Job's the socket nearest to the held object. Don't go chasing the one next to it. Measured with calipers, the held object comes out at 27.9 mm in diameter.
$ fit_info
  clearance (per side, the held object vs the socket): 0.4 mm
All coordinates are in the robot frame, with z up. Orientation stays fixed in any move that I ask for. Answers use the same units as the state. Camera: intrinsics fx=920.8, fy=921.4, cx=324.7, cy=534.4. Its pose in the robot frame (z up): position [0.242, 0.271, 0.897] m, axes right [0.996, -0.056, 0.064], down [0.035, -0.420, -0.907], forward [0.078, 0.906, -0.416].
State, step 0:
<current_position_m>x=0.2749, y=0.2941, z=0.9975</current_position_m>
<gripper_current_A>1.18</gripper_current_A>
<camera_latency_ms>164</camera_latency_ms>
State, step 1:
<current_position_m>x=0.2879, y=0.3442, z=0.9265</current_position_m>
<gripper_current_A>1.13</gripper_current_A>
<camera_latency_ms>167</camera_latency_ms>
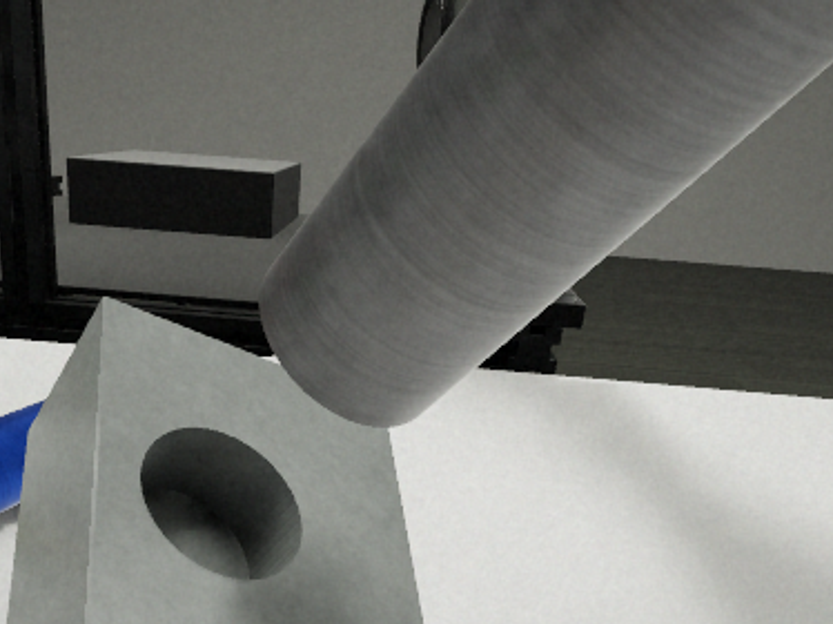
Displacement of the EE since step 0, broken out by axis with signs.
x=0.0130, y=0.0501, z=-0.0710

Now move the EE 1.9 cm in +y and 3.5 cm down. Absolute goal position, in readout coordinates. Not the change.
x=0.2879, y=0.3632, z=0.8915

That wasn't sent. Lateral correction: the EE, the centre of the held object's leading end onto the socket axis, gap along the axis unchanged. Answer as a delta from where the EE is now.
x=0.0004, y=-0.0022, z=-0.0014

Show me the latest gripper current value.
1.13 A
